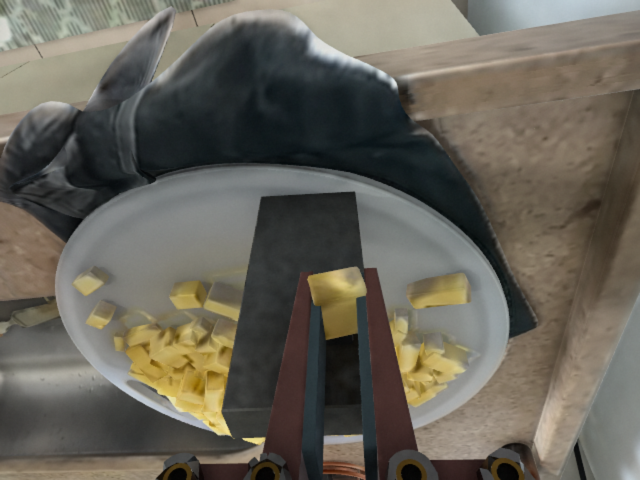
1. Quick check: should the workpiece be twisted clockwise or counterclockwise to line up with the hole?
clockwise

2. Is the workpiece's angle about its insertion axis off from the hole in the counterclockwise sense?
Yes.

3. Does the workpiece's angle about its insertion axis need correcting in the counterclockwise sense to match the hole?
No.

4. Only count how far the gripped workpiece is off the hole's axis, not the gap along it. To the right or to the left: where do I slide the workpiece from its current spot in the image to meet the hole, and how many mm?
To the left, 6.1 mm

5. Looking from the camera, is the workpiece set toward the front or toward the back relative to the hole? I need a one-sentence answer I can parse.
It is set toward the front.

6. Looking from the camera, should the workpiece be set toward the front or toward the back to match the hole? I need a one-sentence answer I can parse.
It should be set toward the back.

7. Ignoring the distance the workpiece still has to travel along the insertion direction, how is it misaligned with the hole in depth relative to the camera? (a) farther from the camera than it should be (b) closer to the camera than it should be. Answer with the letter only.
b

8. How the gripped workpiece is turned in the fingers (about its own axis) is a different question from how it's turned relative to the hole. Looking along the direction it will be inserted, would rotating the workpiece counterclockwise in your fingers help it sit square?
No
